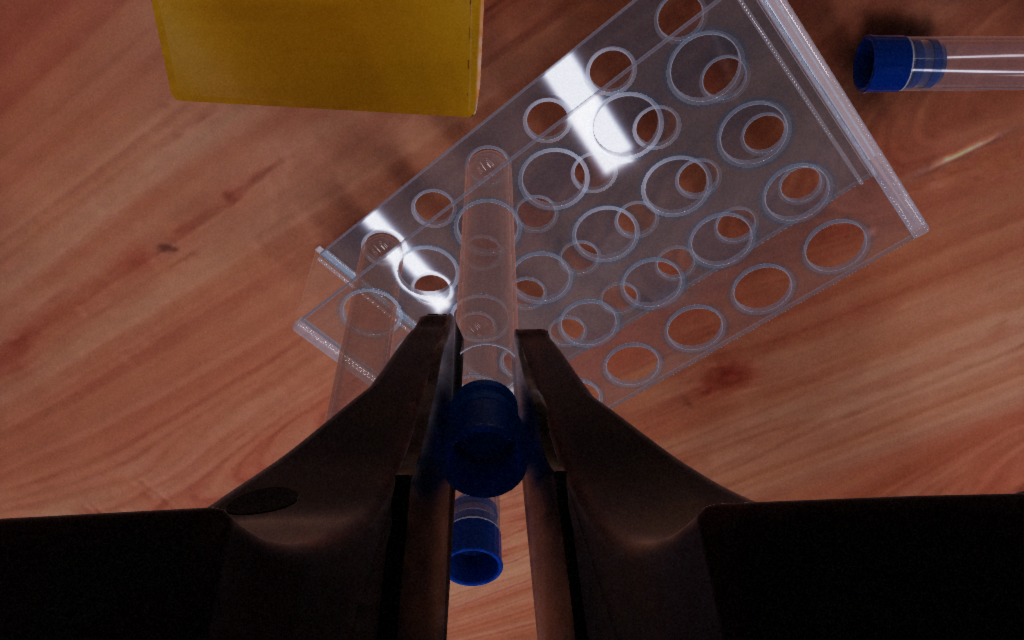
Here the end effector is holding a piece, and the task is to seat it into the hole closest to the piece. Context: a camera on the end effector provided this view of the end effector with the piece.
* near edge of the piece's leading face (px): (484,374)
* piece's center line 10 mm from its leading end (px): (484,437)
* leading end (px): (484,403)
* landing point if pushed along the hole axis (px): (485,356)
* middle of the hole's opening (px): (486,368)
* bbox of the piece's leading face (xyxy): [451, 375, 517, 431]

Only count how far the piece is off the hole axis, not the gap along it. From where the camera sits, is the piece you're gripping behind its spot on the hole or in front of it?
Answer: In front

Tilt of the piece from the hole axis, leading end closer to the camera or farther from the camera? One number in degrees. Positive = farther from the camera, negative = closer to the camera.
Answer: 14
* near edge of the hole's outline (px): (486,345)
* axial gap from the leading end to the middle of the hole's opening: 11.6 mm
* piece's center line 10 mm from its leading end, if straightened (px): (483,450)
